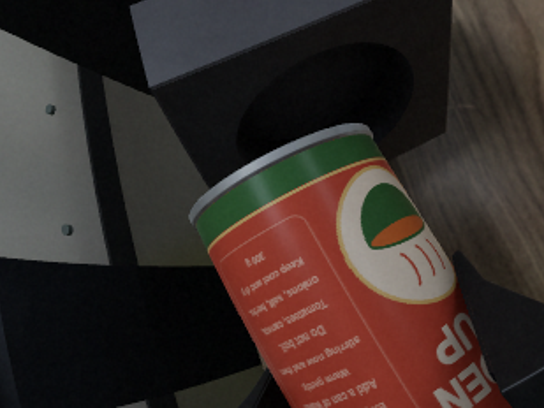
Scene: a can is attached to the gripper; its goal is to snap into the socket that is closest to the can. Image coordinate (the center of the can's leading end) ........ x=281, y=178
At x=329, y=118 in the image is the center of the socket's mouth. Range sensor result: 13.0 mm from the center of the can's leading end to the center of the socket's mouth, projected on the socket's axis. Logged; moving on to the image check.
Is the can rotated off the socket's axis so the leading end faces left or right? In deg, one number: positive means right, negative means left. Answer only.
-1.8
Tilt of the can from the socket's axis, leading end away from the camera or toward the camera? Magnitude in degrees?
Toward, 18.1 degrees
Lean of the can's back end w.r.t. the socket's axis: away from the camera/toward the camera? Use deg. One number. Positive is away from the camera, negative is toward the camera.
18.1
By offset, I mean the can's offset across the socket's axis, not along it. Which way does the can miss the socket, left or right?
left
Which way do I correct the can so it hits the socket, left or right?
right
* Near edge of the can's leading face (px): x=262, y=155
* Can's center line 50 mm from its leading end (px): x=355, y=308
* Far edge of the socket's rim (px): x=348, y=163
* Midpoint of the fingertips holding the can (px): x=378, y=314
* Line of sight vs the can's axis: 76.1 degrees
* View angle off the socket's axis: 54.9 degrees
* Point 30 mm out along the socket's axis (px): x=368, y=183
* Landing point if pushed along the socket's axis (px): x=268, y=149
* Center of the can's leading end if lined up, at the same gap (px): x=345, y=145
